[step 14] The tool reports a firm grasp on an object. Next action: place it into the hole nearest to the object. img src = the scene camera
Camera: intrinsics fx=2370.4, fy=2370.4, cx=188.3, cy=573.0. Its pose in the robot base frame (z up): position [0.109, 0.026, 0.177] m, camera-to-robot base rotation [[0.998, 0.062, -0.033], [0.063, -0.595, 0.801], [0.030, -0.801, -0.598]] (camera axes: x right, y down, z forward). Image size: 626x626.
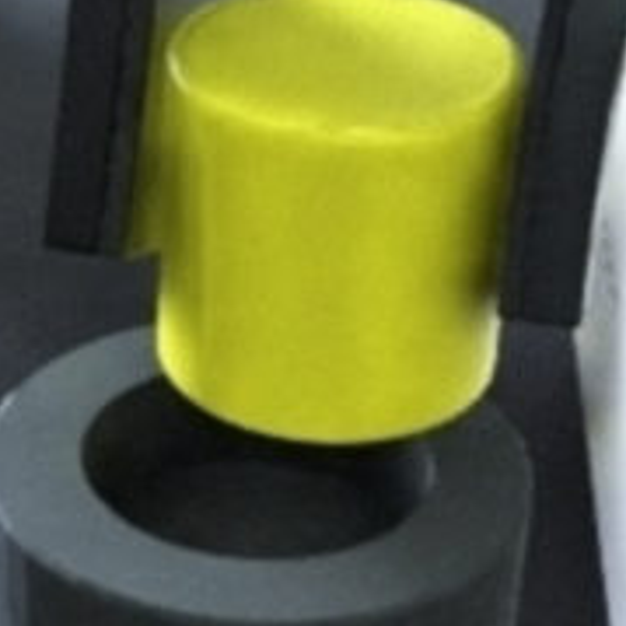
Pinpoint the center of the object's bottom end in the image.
x=325, y=348
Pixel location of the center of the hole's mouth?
x=257, y=455
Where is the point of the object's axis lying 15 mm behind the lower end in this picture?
x=335, y=201
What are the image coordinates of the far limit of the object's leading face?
x=329, y=263
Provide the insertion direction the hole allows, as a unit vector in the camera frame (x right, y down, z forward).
[-0.03, 0.80, 0.60]
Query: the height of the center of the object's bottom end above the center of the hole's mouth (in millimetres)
7
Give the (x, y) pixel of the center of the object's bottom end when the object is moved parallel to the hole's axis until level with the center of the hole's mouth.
x=321, y=412
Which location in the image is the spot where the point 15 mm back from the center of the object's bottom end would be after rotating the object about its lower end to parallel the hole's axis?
x=337, y=200
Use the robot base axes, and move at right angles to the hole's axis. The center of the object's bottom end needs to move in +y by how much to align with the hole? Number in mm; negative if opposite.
-8
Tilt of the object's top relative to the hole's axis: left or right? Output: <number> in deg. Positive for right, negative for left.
-0.5
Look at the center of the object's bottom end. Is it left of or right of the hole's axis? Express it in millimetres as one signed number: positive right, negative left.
6
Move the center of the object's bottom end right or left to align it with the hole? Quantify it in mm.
6 mm left
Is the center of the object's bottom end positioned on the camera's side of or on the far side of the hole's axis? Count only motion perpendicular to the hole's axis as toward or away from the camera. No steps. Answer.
Far side
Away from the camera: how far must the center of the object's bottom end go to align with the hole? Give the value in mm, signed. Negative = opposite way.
-8
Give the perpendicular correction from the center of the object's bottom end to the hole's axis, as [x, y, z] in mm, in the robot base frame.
[-5.6, -7.7, 0.0]
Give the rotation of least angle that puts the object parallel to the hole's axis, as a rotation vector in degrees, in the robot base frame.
[-1, 0, 0]
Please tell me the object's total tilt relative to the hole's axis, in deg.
1.2
